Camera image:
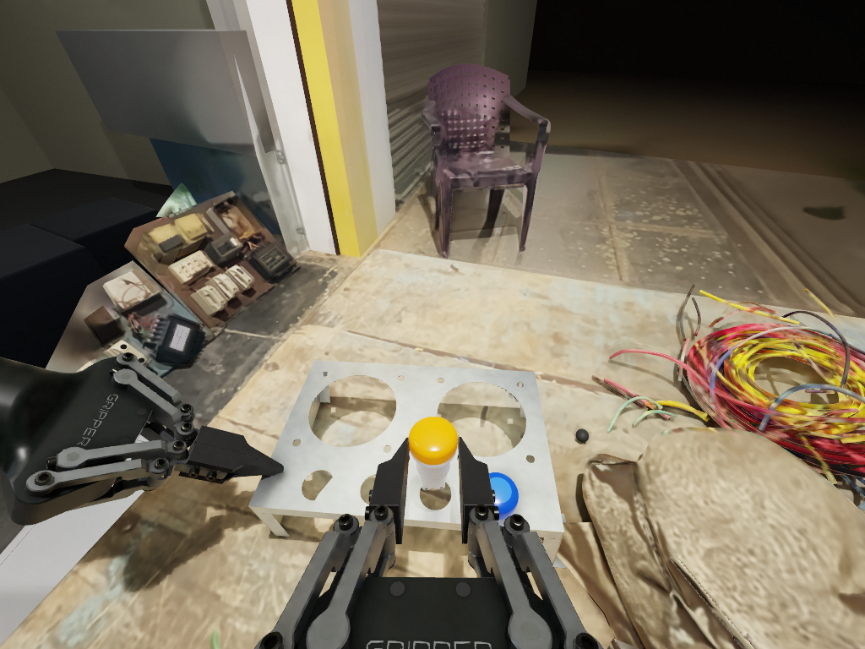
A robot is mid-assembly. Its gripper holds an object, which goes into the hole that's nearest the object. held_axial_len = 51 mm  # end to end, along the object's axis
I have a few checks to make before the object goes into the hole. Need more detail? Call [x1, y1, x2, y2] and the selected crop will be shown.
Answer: [370, 430, 480, 540]
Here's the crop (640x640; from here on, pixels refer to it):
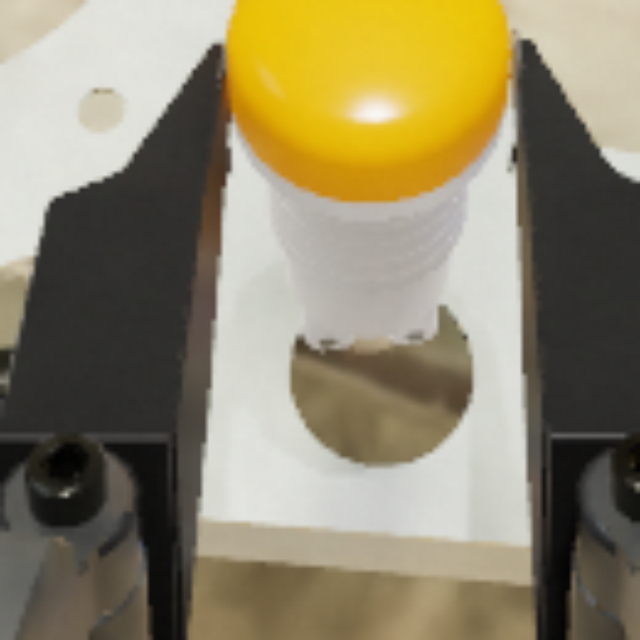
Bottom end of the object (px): (367, 302)
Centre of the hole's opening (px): (381, 370)
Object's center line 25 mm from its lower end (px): (367, 169)
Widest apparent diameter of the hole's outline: 188 px
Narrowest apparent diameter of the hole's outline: 184 px
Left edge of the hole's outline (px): (288, 371)
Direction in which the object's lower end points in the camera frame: [0.00, 0.80, 0.60]
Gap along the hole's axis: 2.19 cm
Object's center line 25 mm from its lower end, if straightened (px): (365, 183)
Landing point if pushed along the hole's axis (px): (368, 394)

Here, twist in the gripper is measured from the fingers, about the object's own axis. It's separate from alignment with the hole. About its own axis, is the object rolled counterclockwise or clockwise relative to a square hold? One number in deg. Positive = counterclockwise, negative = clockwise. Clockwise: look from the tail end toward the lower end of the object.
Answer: +5

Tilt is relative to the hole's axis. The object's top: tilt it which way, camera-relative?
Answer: Toward the camera.

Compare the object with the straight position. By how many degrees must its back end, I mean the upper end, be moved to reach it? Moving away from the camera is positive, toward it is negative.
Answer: -4°

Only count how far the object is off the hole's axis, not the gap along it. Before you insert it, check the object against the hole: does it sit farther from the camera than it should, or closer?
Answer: Closer

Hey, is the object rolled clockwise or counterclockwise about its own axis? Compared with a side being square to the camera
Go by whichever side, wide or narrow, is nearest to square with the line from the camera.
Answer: Counterclockwise

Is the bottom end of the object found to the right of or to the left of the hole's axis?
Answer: Left

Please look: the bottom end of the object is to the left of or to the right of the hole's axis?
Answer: Left

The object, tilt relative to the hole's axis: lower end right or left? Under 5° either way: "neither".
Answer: neither
